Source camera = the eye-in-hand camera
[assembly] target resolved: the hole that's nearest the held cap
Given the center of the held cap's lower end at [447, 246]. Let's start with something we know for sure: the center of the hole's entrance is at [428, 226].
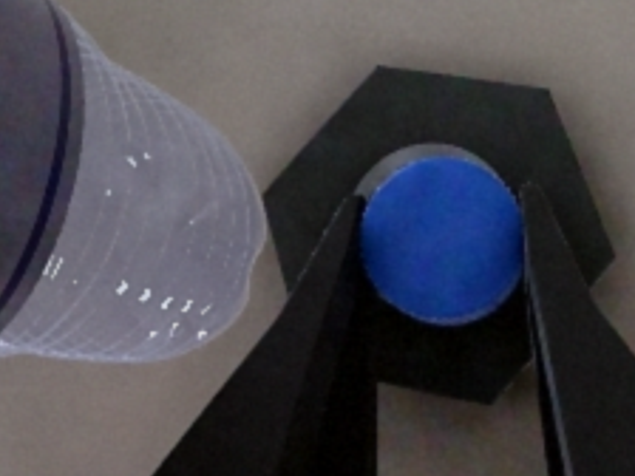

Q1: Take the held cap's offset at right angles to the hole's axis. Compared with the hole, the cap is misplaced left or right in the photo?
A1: Right

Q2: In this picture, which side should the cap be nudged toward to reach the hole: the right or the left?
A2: It should be nudged toward the left.

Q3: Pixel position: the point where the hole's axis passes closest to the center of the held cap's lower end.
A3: [411, 210]

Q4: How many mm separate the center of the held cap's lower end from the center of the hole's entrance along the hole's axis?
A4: Can't tell exactly from nearly end-on: about 14 to 30 mm. A look from the side would help.

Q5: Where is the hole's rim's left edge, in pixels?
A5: [361, 226]

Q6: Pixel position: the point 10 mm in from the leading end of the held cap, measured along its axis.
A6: [442, 237]

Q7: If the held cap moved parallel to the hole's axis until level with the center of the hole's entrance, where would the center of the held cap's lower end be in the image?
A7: [460, 258]

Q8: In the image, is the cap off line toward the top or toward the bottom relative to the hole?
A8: Toward the bottom
